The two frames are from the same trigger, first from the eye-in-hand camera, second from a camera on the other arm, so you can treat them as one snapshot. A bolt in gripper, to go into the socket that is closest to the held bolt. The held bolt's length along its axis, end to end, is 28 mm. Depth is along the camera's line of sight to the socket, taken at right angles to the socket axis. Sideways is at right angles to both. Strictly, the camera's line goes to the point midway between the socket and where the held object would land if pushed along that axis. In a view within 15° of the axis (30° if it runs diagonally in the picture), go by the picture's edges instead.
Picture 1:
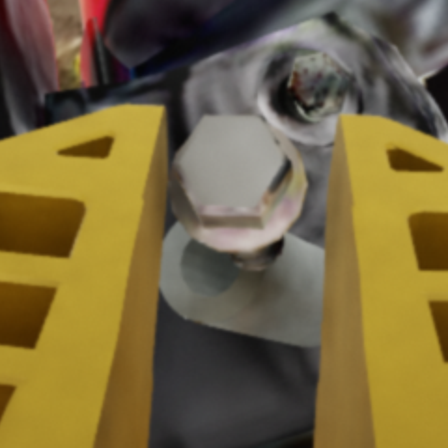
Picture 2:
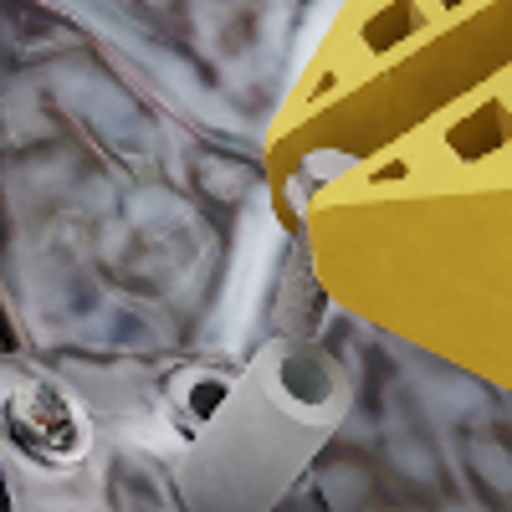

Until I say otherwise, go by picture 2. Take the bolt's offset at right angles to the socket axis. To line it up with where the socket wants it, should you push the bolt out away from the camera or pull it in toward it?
Pull in
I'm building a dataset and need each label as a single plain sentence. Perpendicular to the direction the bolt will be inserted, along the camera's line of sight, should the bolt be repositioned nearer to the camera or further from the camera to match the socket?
It should be repositioned nearer to the camera.
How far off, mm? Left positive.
5.5 mm
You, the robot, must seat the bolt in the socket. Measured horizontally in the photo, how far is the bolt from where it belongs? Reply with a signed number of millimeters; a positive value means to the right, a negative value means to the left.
-5.5 mm
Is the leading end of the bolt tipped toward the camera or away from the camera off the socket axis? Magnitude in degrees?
Toward, 14.3°
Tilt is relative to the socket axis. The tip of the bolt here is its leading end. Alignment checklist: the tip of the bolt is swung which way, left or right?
right
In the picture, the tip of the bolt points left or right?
right
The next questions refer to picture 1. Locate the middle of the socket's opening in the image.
x=210, y=263
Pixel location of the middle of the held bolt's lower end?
x=254, y=243
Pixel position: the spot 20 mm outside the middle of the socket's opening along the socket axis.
x=121, y=229
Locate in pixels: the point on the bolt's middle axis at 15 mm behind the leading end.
x=244, y=206
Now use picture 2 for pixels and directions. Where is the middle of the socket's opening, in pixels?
x=305, y=379
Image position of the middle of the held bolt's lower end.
x=293, y=330
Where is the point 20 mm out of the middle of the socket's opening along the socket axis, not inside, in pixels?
x=363, y=302
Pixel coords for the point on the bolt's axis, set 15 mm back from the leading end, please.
x=320, y=242
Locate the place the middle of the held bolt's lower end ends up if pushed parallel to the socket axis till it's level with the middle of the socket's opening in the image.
x=288, y=337
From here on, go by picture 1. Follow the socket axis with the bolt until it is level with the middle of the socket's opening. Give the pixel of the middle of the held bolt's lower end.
x=261, y=246
